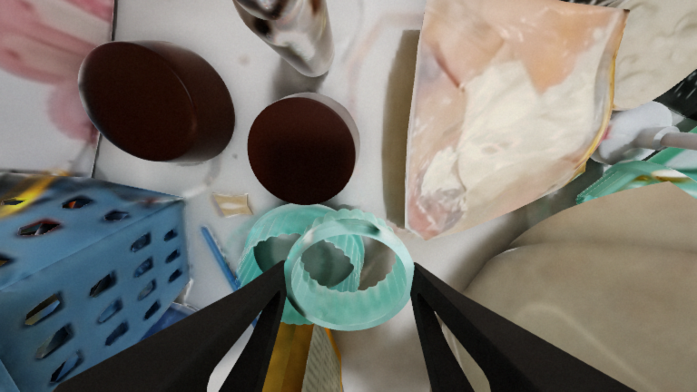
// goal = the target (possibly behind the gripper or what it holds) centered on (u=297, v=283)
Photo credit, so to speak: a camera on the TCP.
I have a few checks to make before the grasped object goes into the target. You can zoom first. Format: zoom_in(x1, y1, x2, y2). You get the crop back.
zoom_in(150, 22, 520, 392)
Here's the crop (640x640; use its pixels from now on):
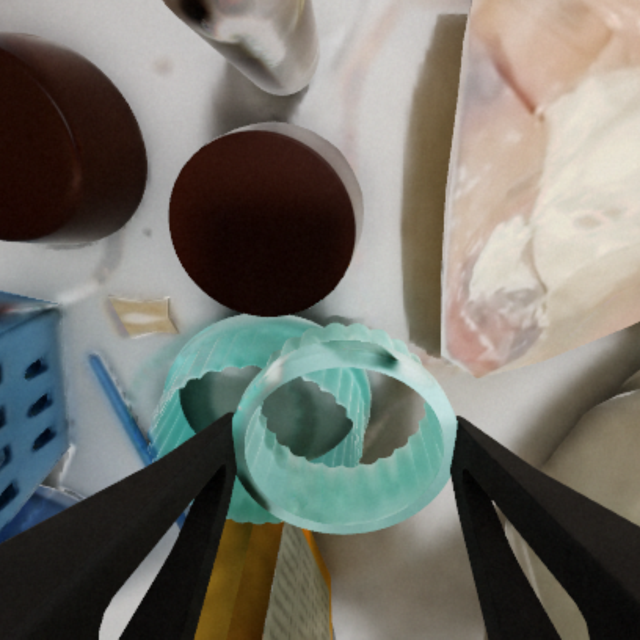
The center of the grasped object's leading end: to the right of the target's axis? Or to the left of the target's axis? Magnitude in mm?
Right, 29 mm
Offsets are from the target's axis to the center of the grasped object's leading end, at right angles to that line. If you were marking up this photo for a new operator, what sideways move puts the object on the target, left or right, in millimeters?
Left, 29 mm
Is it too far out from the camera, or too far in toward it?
Too far in toward the camera, 30 mm.
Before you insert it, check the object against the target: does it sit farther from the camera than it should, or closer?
Closer
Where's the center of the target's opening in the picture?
(255, 452)
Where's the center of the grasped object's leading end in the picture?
(343, 402)
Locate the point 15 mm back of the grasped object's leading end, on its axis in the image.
(344, 432)
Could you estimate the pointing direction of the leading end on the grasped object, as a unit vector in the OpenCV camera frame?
[-0.01, -0.37, 0.93]
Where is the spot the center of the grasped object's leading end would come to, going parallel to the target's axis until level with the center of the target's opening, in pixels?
(343, 399)
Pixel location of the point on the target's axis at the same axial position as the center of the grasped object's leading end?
(255, 455)
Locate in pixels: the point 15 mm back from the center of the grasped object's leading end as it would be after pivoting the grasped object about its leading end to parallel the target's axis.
(344, 432)
